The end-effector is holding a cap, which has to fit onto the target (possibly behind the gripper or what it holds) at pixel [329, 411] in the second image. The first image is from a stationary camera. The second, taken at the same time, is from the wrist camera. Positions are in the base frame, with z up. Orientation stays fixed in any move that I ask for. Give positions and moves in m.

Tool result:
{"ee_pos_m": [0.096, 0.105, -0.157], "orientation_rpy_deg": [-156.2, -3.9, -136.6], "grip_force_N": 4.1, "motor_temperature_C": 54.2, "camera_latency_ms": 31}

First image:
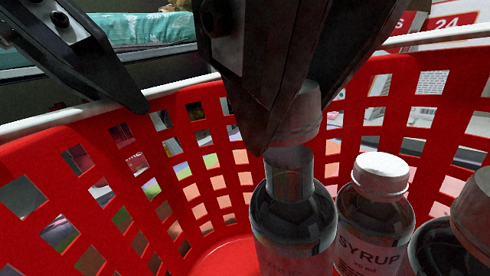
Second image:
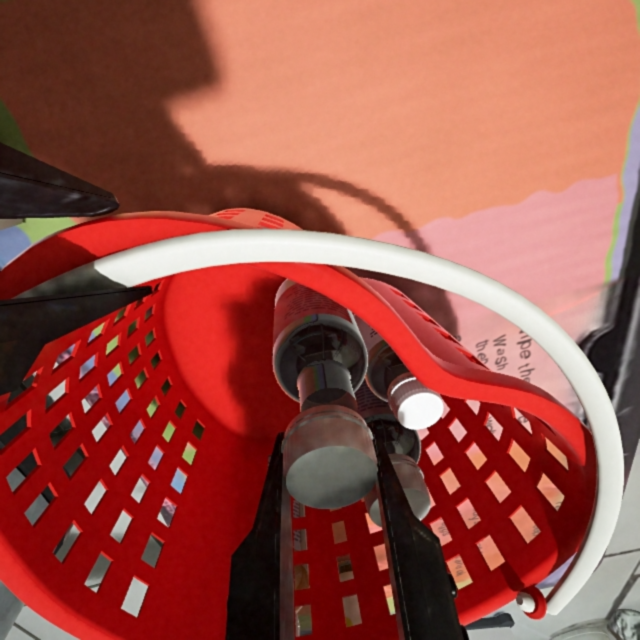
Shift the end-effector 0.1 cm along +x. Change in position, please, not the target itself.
[0.001, 0.000, 0.000]
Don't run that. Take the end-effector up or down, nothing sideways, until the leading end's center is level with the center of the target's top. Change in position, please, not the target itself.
[0.000, 0.000, -0.012]
